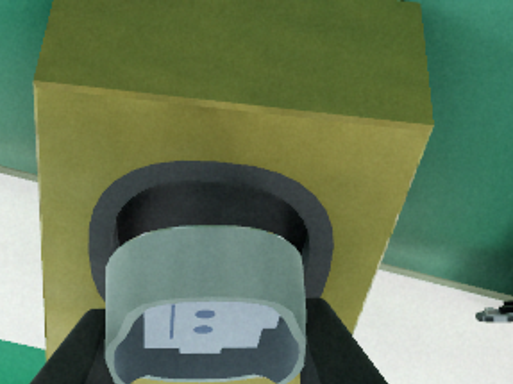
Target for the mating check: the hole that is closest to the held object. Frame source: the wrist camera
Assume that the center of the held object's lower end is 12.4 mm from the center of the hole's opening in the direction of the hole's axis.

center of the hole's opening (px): (208, 261)
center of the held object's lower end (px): (202, 276)
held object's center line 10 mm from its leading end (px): (205, 348)
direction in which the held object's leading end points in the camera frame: [-0.01, -0.93, 0.37]
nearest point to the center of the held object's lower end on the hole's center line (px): (203, 328)
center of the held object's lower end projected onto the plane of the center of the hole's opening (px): (208, 207)
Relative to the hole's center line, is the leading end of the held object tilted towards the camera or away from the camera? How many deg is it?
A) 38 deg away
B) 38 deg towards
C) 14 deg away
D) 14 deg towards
D
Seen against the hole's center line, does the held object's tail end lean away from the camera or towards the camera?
away
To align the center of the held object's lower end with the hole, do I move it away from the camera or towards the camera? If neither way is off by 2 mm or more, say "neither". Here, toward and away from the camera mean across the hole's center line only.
away
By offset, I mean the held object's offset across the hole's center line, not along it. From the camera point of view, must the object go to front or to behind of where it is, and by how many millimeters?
To behind, 11 mm
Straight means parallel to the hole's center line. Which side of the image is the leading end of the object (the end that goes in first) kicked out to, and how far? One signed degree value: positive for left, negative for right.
6°
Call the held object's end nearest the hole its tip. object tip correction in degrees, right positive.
6
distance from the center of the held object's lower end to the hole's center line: 11 mm
